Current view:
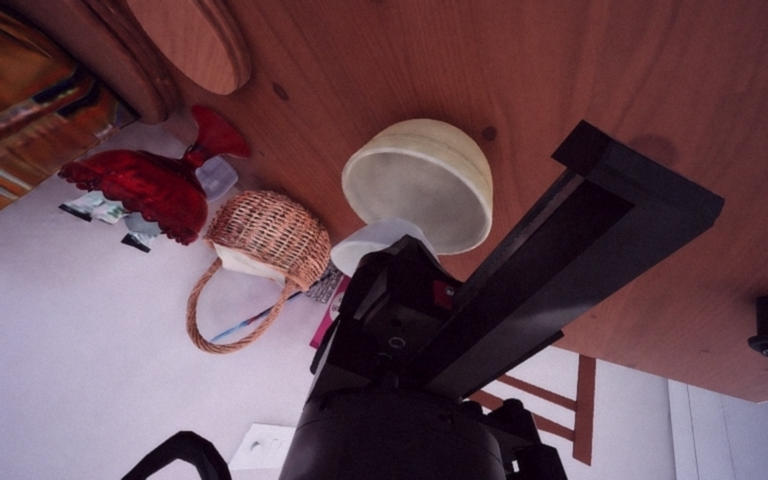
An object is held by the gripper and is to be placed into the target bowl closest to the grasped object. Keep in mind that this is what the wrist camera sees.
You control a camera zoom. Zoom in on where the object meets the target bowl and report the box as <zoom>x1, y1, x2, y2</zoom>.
<zoom>270, 90, 530, 350</zoom>
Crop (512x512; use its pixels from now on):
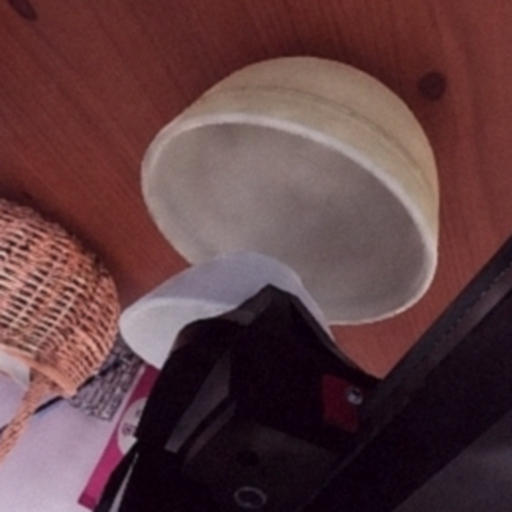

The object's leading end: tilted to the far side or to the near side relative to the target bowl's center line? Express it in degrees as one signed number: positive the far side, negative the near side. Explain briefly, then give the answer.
If it were straight, the object would be seen about 62° from end-on
It's seen about 59° from end-on
Its tail end leans 62 - 59 = 3° to the near side, so its leading end points to the far side
Answer: 3

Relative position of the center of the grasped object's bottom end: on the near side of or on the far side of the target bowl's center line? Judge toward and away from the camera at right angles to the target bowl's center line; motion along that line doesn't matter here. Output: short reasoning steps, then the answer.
Leading end at (254, 280), target bowl at (274, 242)
Gap along the axis ≈ 9.1 mm
Pushed straight in, it lands at (263, 263)
Its miss has a component of 24.0 px to the far side
Scale that way ≈ 1.32 px/mm
Offset = 24.0 / 1.32 = 18.2 mm
Answer: far side

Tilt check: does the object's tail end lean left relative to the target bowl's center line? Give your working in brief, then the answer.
Leading end at (254, 280)
10 mm back along its center line: (248, 300)
If it were straight, that would be at (245, 300)
The difference has a component of 3.3 px right
At about 2.48 px/mm, that's 3.3 / 2.48 = 1.3 mm
Its tail end leans asin(1.3 / 10) = 7° that way, so its leading end points left
Answer: no

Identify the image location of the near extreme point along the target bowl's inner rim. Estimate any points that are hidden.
(321, 143)

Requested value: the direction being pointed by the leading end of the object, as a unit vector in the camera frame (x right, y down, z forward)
[0.28, -0.84, 0.47]

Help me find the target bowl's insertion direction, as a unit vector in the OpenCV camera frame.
[0.41, -0.81, 0.42]

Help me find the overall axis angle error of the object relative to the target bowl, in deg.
8
